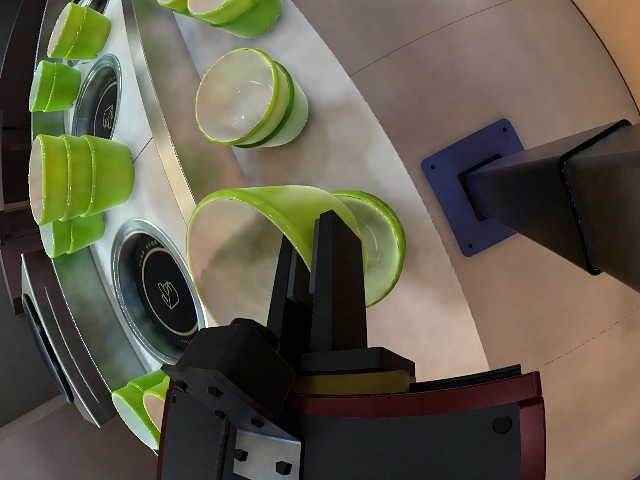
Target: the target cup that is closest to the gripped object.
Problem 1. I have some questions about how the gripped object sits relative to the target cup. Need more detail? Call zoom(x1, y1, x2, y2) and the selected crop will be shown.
zoom(160, 50, 450, 340)
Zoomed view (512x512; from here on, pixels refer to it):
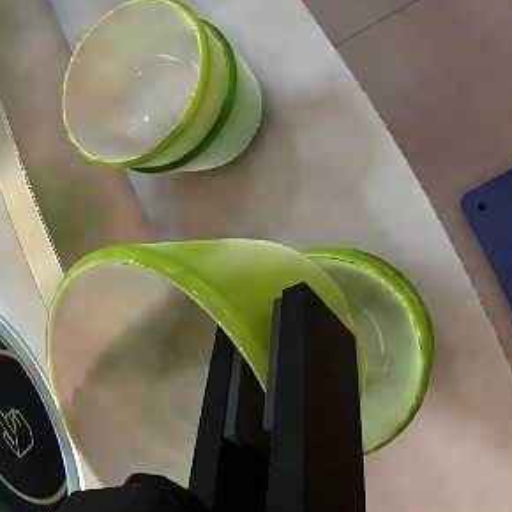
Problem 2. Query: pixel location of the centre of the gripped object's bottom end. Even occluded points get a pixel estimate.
(264, 348)
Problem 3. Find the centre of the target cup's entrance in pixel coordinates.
(317, 361)
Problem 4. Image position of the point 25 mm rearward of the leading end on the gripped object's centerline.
(228, 372)
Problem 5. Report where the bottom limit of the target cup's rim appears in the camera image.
(315, 456)
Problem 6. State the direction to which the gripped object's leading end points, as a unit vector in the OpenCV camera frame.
[0.51, -0.33, 0.79]
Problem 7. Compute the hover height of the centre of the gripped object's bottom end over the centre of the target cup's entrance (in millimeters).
44
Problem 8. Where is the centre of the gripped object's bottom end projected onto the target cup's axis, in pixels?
(287, 386)
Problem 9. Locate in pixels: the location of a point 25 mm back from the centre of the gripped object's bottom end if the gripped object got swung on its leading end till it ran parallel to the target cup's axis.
(238, 362)
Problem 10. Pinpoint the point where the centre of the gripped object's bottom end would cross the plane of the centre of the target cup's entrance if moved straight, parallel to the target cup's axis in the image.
(298, 329)
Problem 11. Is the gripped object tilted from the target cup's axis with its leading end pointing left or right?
Right
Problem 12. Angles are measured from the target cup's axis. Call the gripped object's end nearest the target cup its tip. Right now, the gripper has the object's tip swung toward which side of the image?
Right
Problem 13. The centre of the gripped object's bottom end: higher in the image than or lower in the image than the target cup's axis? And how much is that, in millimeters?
15 mm higher
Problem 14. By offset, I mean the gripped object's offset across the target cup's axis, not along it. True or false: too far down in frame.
False
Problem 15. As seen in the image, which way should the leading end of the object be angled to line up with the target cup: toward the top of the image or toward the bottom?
bottom
